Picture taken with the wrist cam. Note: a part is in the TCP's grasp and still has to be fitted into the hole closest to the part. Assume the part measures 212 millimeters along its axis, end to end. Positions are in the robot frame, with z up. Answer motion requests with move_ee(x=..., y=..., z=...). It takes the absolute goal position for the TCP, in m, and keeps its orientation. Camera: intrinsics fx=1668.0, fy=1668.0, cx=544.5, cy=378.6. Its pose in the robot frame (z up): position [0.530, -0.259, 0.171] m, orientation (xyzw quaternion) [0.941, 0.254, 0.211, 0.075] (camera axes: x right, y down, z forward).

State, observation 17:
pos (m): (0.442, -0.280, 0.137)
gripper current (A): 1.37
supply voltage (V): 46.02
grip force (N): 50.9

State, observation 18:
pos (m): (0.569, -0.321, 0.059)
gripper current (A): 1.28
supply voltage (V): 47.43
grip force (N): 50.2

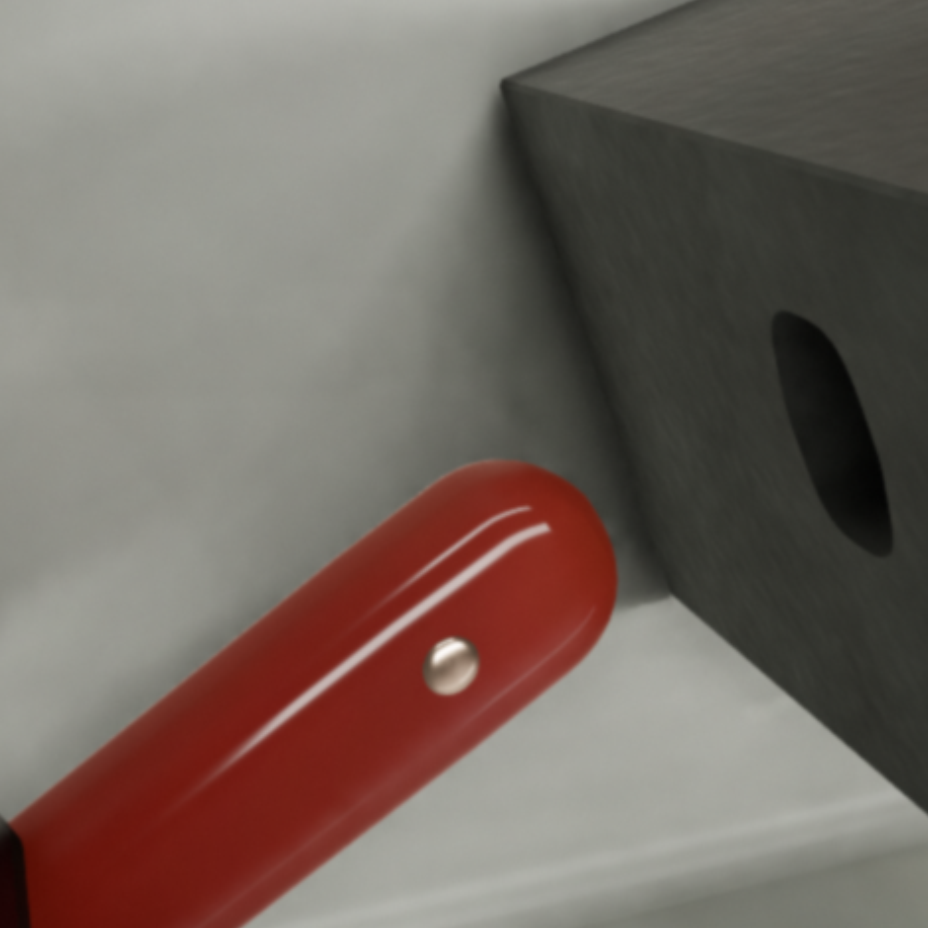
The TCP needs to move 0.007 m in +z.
move_ee(x=0.569, y=-0.321, z=0.066)
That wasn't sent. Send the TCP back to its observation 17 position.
move_ee(x=0.442, y=-0.280, z=0.137)
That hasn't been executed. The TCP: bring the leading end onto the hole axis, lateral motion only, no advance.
move_ee(x=0.569, y=-0.321, z=0.065)
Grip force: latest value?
50.2 N
